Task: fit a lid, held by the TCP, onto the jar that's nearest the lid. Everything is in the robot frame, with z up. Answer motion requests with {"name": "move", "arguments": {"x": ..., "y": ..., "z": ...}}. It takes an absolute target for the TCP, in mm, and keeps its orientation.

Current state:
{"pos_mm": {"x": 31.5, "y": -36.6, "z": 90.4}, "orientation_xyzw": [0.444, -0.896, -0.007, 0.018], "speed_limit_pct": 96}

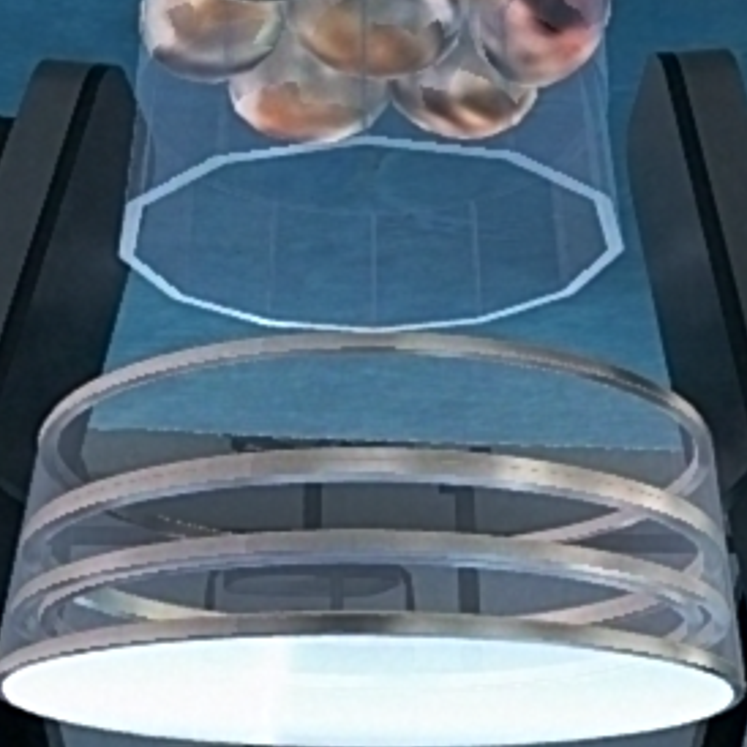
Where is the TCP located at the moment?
{"x": 31.5, "y": -36.6, "z": 90.4}
